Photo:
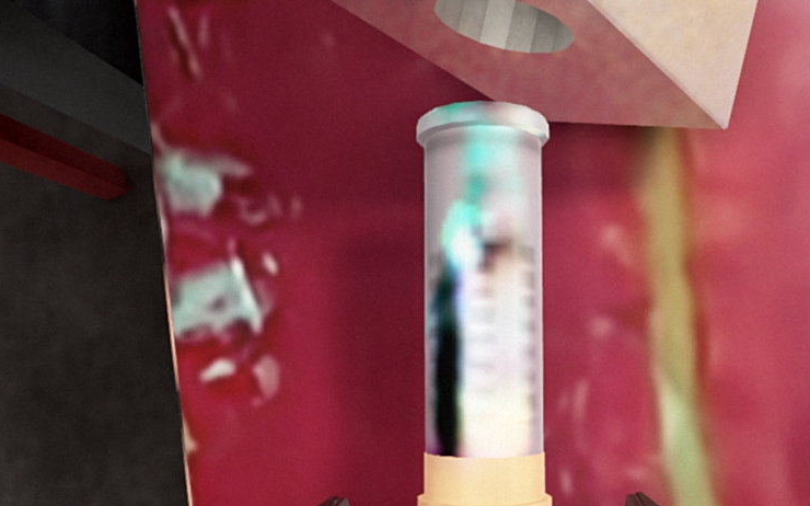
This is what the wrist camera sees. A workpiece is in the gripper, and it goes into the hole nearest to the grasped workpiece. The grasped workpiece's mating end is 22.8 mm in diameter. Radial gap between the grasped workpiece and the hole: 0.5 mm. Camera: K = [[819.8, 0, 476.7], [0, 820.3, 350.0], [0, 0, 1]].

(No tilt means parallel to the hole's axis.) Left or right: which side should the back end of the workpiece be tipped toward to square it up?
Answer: Left

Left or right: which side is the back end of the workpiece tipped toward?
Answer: Right

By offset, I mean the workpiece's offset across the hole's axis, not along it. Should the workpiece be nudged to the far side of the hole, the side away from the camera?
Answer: No

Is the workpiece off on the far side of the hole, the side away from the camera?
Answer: Yes

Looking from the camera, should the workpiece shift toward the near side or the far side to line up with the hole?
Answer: Near side

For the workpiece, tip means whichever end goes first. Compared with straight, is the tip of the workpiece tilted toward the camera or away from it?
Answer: The tip is tilted 5° away from the camera.

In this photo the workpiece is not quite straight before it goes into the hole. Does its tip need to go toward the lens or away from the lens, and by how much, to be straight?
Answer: Toward the lens, 5°

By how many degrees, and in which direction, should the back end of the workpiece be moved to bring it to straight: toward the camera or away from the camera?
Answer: 5°, away from the camera
